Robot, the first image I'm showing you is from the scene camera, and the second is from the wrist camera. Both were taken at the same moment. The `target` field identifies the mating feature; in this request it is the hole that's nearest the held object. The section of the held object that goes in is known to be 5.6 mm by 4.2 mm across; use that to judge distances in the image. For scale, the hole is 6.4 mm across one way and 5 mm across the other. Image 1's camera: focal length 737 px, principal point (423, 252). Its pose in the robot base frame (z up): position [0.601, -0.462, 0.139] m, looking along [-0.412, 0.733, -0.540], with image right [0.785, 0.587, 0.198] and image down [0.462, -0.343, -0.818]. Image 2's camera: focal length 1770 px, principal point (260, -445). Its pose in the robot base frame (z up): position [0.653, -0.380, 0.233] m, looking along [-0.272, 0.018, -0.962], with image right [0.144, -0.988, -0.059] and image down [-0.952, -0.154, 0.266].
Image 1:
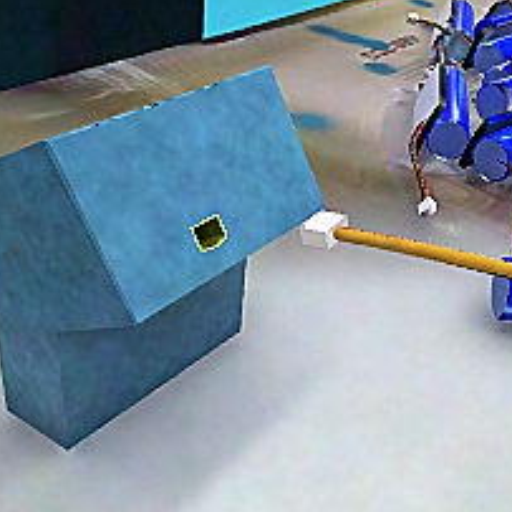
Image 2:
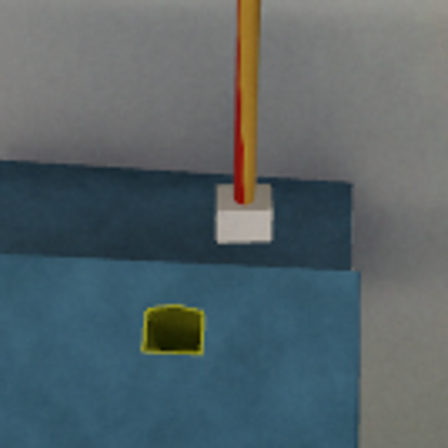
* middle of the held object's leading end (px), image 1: (311, 228)
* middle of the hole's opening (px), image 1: (210, 234)
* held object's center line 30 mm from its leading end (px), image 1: (482, 245)
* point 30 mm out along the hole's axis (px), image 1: (322, 212)
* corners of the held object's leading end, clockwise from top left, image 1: (297, 226), (319, 210), (324, 230), (303, 247)
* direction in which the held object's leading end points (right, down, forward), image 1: [-0.85, -0.09, 0.52]
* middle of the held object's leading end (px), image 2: (243, 227)
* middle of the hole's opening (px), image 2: (173, 328)
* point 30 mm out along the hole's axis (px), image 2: (165, 239)
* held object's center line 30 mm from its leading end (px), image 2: (248, 45)
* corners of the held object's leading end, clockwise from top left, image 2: (215, 213), (269, 211), (271, 242), (216, 244)
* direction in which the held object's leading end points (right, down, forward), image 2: [-0.02, 0.79, 0.61]
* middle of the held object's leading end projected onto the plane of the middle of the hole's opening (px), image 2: (243, 331)
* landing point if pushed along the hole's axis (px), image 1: (178, 252)

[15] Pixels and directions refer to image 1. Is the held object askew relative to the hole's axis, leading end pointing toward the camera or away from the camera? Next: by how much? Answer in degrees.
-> toward, 3 degrees

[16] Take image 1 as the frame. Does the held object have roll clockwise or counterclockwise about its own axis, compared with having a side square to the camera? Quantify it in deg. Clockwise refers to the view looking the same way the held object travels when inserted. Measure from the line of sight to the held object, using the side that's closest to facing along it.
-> counterclockwise, 31 degrees

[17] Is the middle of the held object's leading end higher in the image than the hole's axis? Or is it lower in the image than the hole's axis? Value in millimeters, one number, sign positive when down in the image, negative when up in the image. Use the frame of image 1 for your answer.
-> 2.2

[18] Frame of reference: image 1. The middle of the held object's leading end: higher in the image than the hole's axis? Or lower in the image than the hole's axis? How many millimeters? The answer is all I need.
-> lower, 2.2 mm

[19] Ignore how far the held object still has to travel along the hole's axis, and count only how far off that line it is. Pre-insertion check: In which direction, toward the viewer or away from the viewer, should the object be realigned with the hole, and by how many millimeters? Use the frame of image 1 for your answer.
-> Away from the viewer, 7.9 mm

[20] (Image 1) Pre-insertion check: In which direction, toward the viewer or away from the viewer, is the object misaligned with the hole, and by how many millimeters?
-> Toward the viewer, 7.9 mm

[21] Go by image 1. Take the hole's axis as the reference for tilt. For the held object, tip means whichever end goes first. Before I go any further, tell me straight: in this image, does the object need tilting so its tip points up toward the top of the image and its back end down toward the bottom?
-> No

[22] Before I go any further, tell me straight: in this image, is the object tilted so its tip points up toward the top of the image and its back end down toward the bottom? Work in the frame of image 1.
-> Yes

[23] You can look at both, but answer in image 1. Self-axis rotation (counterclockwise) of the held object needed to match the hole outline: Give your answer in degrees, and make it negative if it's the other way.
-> -5

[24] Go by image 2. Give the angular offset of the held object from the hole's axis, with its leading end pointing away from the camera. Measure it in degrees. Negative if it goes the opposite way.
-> -12

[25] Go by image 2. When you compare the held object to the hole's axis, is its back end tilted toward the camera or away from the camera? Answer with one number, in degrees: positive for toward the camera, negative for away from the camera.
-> -12

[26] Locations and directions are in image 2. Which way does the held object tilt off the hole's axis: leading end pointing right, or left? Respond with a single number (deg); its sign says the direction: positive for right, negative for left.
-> -2

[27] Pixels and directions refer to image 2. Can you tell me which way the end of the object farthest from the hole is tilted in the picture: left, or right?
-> Right
